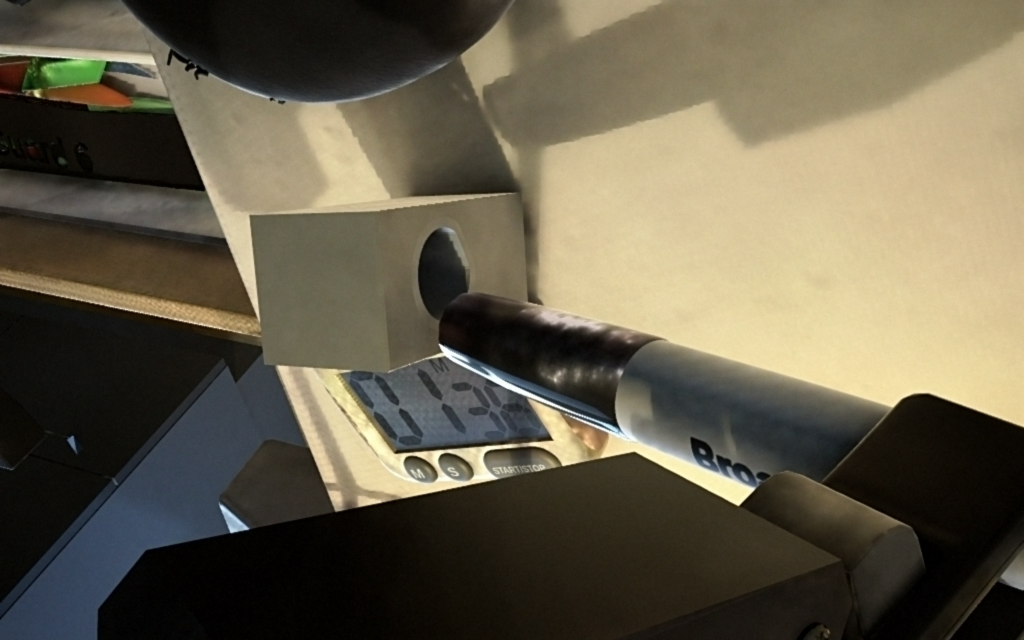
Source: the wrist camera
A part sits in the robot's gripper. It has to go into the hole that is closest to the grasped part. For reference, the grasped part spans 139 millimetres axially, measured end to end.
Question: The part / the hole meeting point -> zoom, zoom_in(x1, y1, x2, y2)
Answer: zoom_in(250, 50, 790, 590)
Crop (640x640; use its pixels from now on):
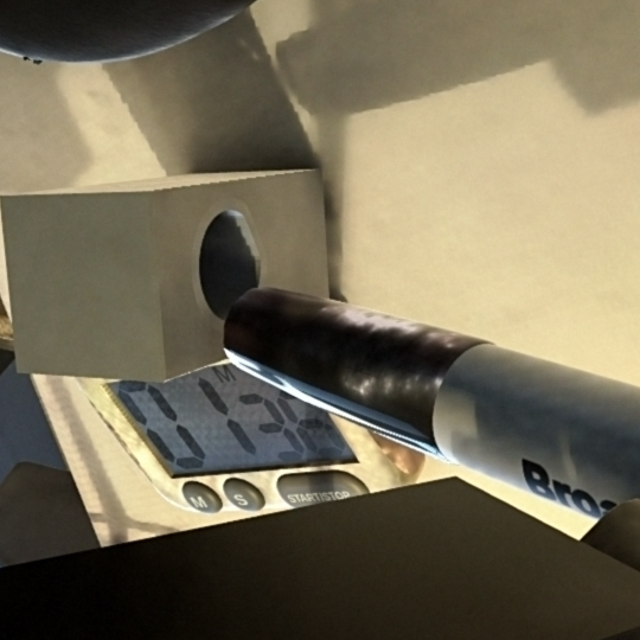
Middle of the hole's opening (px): x=231, y=266
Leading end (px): x=255, y=328
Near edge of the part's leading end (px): x=221, y=325
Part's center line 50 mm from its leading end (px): x=465, y=400
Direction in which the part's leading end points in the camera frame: [-0.66, -0.21, 0.73]
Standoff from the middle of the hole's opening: 6.8 mm
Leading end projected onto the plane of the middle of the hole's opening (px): x=223, y=327
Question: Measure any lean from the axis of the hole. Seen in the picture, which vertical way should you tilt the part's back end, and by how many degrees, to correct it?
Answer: Up, 10°
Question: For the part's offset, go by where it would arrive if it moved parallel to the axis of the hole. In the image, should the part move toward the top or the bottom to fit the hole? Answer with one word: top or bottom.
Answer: top
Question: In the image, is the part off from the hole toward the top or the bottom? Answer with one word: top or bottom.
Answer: bottom
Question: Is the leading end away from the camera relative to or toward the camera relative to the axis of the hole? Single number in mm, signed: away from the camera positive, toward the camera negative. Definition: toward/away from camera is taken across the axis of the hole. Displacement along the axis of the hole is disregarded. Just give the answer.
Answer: -2.1
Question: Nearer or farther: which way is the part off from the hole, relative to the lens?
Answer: Nearer
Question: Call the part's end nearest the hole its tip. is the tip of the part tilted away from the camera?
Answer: yes
